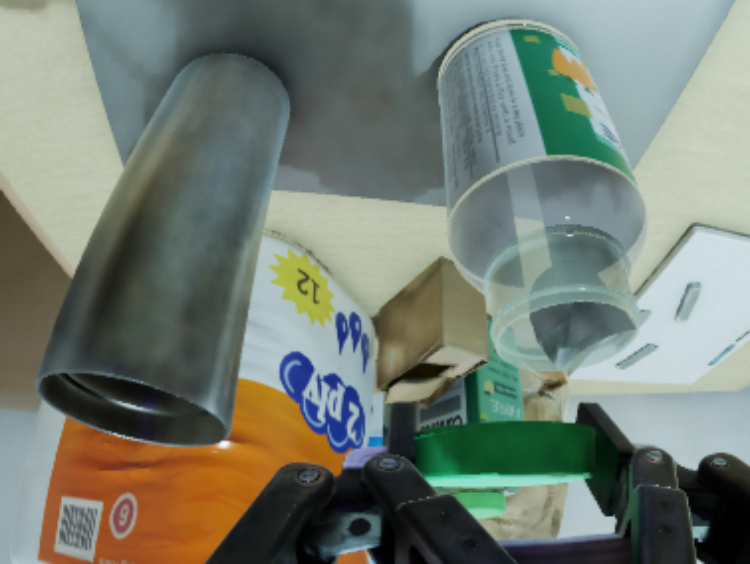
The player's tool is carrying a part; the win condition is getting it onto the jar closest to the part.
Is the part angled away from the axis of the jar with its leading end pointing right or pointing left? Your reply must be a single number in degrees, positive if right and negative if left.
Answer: +2
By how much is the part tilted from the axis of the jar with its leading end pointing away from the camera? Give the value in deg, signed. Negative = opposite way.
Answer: -9
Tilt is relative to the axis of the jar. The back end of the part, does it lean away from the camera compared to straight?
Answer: Yes
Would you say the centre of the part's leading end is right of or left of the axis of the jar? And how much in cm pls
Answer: Left, 2.52 cm
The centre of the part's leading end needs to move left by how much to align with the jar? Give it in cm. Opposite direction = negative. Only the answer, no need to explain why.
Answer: -2.52
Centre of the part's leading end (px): [501, 438]
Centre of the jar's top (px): [567, 340]
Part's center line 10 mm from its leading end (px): [502, 469]
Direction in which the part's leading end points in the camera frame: [0.02, -0.94, 0.34]
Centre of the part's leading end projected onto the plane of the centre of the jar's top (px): [494, 341]
